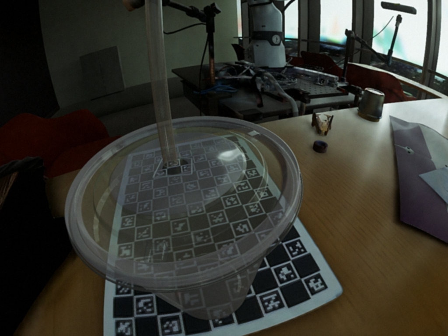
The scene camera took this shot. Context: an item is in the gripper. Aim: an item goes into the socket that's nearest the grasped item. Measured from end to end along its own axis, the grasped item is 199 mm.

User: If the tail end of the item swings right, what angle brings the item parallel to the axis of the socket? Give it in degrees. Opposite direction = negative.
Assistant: -2.8
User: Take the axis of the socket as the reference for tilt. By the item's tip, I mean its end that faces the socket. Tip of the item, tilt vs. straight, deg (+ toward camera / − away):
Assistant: 6.0°
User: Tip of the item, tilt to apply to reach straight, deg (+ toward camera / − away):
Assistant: -6.0°
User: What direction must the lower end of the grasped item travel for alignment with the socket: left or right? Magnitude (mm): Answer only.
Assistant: 0.0 mm
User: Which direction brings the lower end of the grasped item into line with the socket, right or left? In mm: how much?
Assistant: 0.0 mm
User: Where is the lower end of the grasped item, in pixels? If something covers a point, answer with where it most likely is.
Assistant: [170, 163]
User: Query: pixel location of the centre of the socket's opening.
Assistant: [171, 165]
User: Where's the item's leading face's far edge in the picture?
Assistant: [170, 160]
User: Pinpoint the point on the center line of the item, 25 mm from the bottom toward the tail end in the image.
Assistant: [161, 103]
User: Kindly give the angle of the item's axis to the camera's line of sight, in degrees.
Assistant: 63.4
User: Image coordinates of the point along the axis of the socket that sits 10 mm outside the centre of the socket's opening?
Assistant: [166, 144]
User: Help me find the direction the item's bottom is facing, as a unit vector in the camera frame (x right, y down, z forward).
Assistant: [0.04, 0.87, 0.49]
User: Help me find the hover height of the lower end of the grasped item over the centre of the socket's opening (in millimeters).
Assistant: 0.7
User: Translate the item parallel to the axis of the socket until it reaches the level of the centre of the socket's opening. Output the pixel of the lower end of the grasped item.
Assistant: [171, 165]
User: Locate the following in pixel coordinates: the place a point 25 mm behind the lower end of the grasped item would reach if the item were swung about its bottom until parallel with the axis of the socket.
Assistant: [158, 105]
